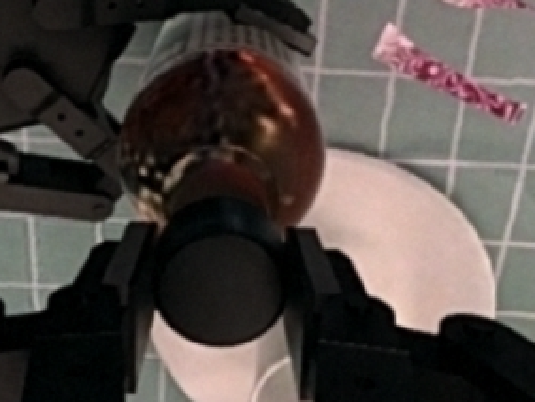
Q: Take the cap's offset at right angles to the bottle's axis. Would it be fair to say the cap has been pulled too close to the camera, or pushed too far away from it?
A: pushed
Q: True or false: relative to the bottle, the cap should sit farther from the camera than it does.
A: False
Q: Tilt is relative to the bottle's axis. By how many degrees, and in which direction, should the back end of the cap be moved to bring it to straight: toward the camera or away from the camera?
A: 3.5°, away from the camera
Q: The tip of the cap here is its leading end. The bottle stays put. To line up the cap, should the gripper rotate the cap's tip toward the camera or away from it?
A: Rotate the tip 3.5° toward the camera.
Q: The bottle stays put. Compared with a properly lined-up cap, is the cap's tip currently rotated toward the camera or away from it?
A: The tip is rotated 3.5° away from the camera.
